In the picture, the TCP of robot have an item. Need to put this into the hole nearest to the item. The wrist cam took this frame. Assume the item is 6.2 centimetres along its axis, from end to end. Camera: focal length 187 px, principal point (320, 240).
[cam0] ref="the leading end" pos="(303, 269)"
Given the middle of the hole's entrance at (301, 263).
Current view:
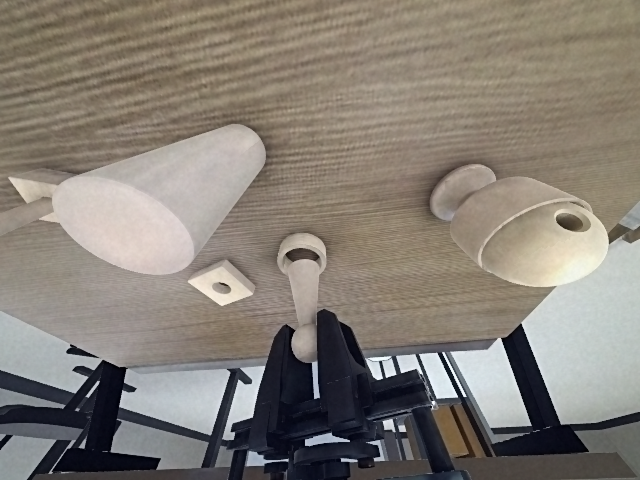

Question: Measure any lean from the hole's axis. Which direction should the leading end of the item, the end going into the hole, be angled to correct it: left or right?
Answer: right
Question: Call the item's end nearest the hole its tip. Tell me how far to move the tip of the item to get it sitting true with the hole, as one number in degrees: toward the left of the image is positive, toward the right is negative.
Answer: -7°
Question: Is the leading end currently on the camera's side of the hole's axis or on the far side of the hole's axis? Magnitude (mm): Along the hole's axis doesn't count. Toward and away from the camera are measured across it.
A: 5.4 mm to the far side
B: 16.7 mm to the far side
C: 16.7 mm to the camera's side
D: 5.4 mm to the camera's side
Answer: D
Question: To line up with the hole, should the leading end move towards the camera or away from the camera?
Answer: Away
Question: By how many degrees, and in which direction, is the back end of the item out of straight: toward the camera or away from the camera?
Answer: 6°, away from the camera
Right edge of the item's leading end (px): (319, 268)
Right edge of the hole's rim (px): (321, 264)
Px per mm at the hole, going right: 1.2
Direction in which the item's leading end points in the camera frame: [-0.12, -0.69, 0.71]
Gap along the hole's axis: 11.4 mm
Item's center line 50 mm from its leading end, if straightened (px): (299, 334)
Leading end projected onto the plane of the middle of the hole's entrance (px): (304, 258)
